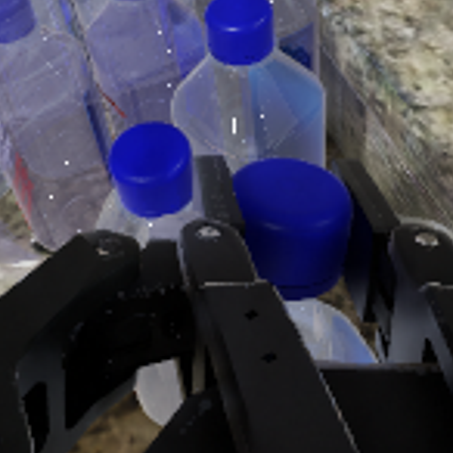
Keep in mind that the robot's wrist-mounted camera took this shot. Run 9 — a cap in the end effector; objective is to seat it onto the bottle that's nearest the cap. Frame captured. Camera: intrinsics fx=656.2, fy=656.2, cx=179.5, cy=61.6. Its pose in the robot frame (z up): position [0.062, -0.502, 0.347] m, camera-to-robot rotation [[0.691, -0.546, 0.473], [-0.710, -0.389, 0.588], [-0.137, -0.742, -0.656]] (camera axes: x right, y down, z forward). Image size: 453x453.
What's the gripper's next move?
Swing the cap's tail end 8° left and 18° to the near side, pivoting on its bottom. Move the cap 3.3 mm to the near side. Then slide it straight on.
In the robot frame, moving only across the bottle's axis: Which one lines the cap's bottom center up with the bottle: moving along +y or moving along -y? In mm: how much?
-y, 1.7 mm
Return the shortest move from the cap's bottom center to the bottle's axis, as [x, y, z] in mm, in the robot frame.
[-2.9, -1.7, 0.0]
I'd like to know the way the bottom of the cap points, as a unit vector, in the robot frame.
[-0.32, -0.09, -0.94]
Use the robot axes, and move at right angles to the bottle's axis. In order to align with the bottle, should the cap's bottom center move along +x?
No
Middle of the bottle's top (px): (283, 325)
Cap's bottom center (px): (281, 256)
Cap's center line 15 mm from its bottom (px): (287, 205)
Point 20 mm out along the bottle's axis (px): (280, 286)
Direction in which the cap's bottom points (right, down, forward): [-0.03, 0.91, 0.41]
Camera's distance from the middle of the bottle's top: 18.9 cm
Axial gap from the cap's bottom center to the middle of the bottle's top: 27.9 mm
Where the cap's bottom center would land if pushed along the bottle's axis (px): (284, 313)
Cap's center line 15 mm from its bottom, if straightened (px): (278, 220)
